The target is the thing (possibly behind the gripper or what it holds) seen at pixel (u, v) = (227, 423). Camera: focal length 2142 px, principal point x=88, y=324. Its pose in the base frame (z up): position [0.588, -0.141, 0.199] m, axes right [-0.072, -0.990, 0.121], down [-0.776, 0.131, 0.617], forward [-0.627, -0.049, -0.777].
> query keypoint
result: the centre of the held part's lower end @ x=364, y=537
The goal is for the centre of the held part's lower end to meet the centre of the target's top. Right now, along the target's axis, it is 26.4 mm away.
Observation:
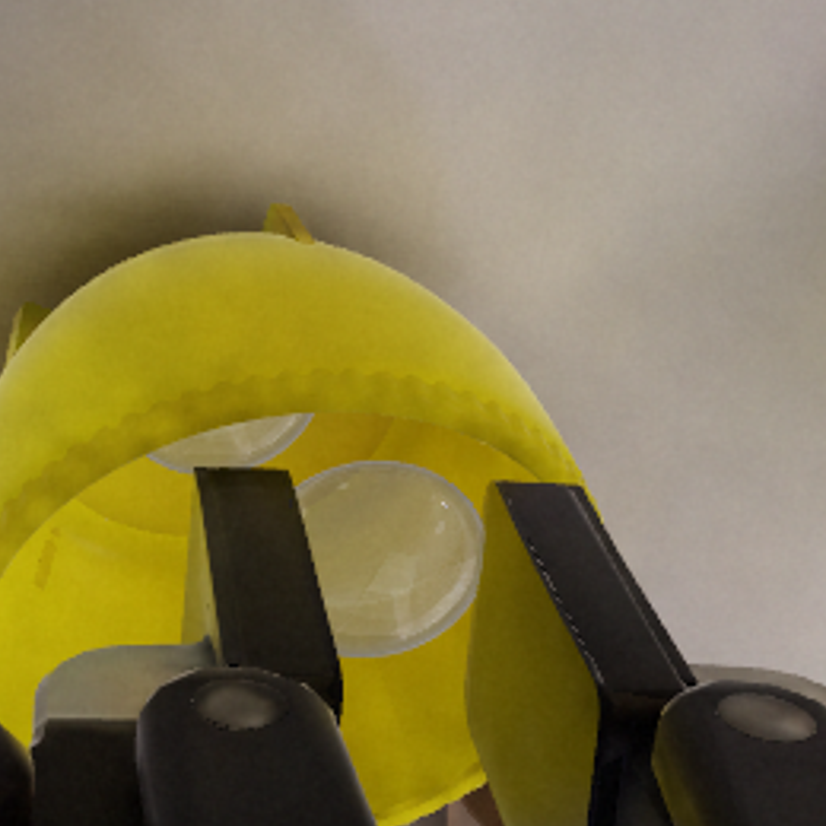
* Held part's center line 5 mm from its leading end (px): x=371, y=582
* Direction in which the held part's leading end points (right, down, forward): [-0.01, -0.64, 0.77]
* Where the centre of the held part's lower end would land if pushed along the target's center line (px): x=300, y=335

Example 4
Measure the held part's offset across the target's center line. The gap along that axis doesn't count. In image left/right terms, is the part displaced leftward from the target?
No

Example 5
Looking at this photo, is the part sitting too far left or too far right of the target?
It's sitting too far right.

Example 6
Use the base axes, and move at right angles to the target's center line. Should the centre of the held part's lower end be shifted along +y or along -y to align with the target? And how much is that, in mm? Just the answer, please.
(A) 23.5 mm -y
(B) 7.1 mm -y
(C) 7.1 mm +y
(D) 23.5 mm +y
C

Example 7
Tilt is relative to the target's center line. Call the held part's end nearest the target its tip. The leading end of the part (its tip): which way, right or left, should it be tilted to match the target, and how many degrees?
Left, 6.4°

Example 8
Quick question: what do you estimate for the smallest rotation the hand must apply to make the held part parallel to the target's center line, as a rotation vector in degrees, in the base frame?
[6, 1, 0]

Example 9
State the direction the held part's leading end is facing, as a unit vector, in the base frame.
[0.02, -0.11, -0.99]

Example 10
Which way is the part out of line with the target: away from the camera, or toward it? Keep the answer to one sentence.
It is out of line toward the camera.

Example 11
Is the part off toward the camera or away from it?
toward
